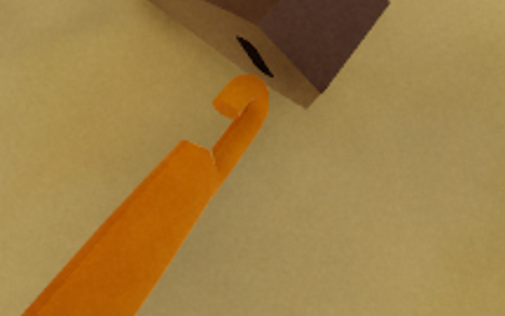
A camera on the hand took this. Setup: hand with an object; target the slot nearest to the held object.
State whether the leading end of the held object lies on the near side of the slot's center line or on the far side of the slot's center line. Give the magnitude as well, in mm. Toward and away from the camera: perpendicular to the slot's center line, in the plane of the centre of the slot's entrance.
Can't tell exactly from this view: somewhere between 7.0 mm to the near side and 4.0 mm to the far side. I'd look again from closer, or from another side.
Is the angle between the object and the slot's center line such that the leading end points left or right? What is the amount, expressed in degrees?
left, 1°
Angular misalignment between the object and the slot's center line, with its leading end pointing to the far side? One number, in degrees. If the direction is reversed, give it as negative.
+23
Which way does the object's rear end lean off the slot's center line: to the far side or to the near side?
near side
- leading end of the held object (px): [262, 85]
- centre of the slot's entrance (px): [255, 57]
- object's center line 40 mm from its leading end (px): [145, 235]
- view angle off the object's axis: 55°
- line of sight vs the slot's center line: 76°
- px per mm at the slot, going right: 3.7
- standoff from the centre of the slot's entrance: 5.4 mm
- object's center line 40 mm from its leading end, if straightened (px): [143, 228]
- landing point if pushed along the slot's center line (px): [275, 69]
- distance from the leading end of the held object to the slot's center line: 7.3 mm
